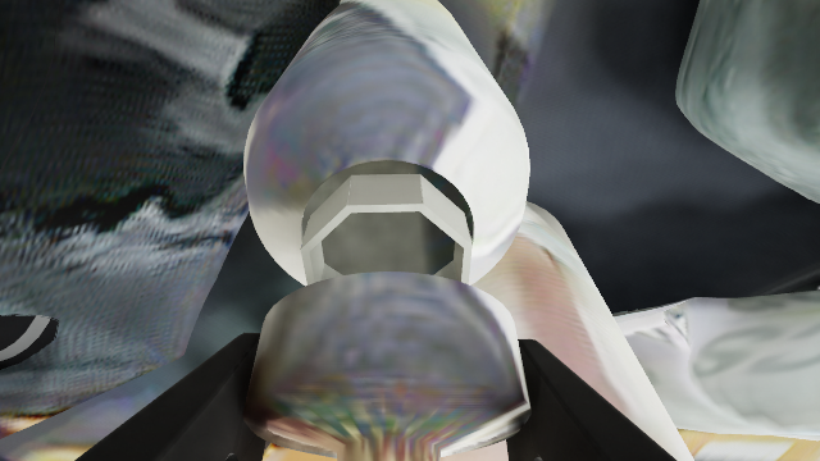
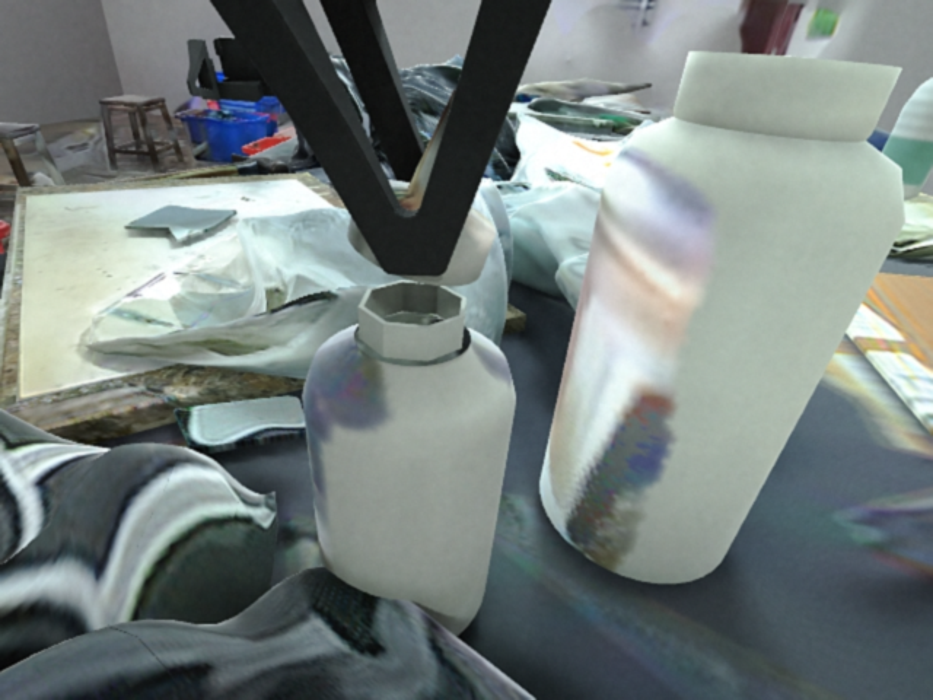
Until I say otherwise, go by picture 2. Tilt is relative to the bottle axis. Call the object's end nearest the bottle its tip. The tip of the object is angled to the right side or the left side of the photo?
It is angled to the left side.
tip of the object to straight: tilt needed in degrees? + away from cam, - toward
-2.5°
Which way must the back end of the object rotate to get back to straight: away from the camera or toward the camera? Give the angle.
Away from the camera, 2.5°
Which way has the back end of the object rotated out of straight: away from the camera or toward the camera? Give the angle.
Toward the camera, 2.5°
